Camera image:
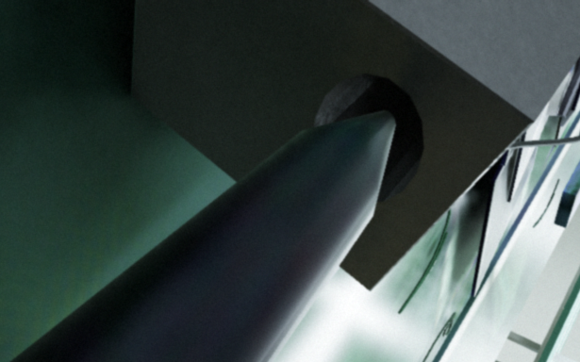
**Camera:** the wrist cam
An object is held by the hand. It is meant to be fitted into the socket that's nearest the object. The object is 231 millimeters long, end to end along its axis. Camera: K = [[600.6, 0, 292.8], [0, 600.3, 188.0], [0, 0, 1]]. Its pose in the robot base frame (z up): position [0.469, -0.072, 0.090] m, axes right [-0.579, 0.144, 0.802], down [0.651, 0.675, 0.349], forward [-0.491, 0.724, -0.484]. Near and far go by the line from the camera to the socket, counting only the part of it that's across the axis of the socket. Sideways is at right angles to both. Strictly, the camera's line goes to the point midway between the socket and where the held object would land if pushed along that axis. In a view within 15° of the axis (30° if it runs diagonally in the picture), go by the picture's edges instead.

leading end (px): (383, 125)
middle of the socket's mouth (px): (364, 144)
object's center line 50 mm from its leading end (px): (212, 311)
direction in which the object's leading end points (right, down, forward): [0.59, -0.61, 0.53]
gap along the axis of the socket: 5.3 mm
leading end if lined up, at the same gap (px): (351, 158)
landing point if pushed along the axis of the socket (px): (396, 111)

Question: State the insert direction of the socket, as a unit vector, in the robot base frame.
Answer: [-1.00, 0.08, 0.00]

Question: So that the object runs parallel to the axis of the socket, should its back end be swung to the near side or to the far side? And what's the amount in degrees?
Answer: near side, 1°

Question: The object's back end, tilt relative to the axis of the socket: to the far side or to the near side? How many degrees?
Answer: far side, 1°

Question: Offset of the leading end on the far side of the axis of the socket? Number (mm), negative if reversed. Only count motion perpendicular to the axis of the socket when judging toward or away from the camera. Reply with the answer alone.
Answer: -14.0

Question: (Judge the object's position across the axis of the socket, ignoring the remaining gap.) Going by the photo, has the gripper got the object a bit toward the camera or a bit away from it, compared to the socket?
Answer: A bit toward the camera, 14.0 mm.

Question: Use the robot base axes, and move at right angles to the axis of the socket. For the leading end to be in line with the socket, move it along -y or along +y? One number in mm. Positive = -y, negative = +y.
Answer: -11.6

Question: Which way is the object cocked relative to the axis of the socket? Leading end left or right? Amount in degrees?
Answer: left, 1°

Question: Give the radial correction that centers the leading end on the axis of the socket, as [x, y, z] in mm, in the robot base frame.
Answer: [0.9, 11.6, -7.7]
